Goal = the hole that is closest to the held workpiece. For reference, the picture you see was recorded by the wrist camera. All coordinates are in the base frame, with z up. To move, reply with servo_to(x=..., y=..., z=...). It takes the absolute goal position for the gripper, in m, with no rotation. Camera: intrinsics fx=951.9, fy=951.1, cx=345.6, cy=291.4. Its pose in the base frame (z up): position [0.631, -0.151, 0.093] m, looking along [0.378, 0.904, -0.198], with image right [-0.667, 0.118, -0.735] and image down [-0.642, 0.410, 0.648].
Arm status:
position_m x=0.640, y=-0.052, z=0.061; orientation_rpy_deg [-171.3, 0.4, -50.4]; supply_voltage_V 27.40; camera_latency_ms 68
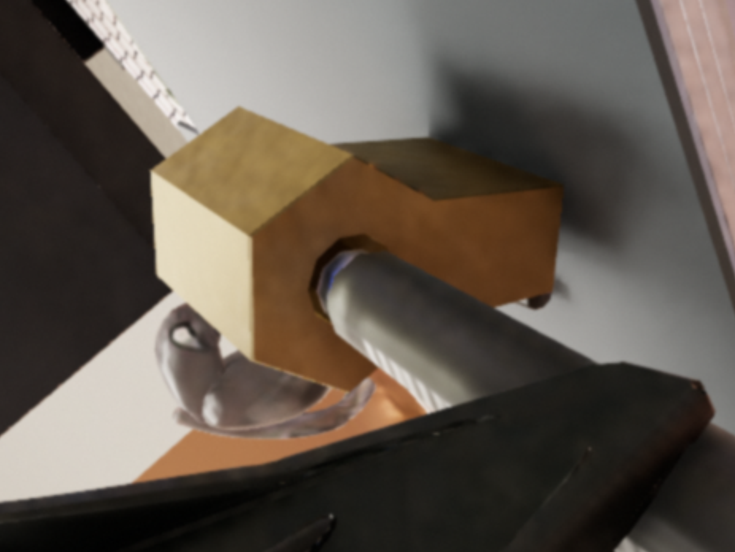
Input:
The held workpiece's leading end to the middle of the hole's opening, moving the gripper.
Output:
servo_to(x=0.642, y=-0.048, z=0.059)
